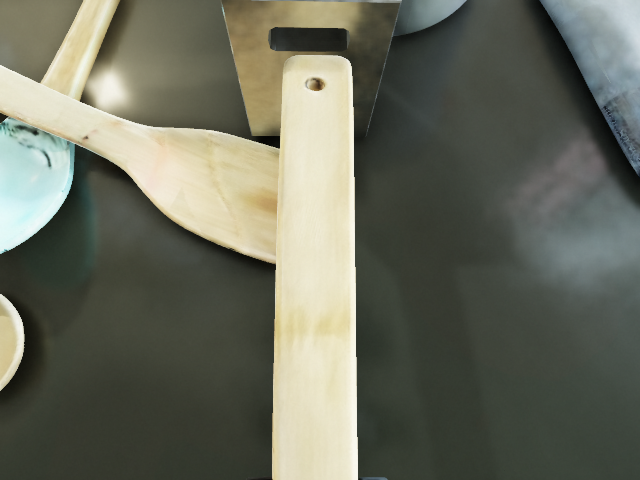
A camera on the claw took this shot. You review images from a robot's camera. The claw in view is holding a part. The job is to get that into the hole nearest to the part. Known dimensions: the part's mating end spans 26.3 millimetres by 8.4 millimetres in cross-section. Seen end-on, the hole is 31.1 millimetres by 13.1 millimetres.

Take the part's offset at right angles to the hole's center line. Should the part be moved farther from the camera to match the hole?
No
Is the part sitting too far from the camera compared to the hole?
Yes
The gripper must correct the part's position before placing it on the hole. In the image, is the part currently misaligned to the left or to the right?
To the right
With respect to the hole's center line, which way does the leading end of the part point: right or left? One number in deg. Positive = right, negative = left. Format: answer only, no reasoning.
+1
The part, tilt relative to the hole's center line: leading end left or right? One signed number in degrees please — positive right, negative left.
+1
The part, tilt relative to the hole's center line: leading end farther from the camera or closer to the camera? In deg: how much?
Farther, 11°
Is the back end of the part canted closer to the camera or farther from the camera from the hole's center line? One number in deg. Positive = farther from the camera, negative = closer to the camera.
-11
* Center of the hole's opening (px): (308, 40)
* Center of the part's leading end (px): (317, 60)
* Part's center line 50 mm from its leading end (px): (317, 166)
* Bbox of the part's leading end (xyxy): [289, 52, 345, 67]
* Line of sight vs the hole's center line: 50°
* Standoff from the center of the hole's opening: 0.005 m
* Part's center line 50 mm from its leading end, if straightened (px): (318, 180)
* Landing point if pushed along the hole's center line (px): (317, 49)
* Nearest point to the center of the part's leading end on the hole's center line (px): (309, 51)
